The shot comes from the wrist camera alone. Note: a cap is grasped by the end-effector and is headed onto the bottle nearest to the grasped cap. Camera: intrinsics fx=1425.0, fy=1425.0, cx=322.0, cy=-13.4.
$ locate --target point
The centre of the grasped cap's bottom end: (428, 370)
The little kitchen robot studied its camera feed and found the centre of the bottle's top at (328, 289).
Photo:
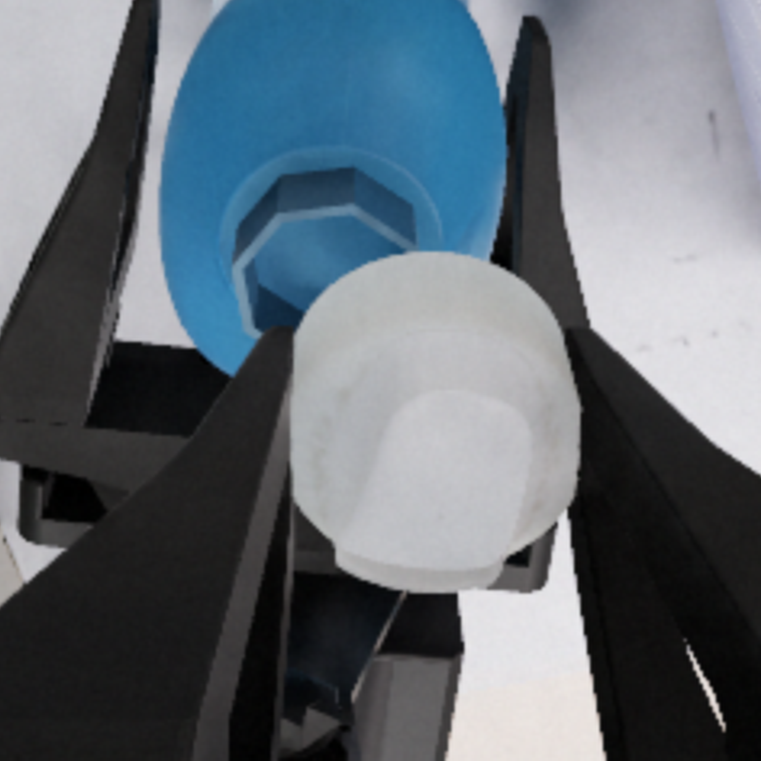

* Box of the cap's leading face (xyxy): [289, 252, 566, 480]
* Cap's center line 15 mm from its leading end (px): (435, 460)
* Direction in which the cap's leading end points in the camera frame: [0.02, -0.38, 0.93]
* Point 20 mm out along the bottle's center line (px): (325, 382)
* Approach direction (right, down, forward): [0.02, -0.36, 0.93]
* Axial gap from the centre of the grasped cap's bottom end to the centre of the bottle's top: 26.8 mm
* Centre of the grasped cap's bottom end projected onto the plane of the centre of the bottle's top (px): (418, 245)
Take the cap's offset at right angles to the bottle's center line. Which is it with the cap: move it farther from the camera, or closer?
Move it farther from the camera, 6.5 mm.
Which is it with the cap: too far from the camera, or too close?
Too close to the camera, 6.5 mm.
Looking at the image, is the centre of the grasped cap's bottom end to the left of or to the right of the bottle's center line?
Right
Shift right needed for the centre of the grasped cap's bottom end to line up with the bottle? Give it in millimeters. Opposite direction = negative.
-12.0
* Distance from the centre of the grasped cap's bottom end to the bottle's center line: 13.6 mm
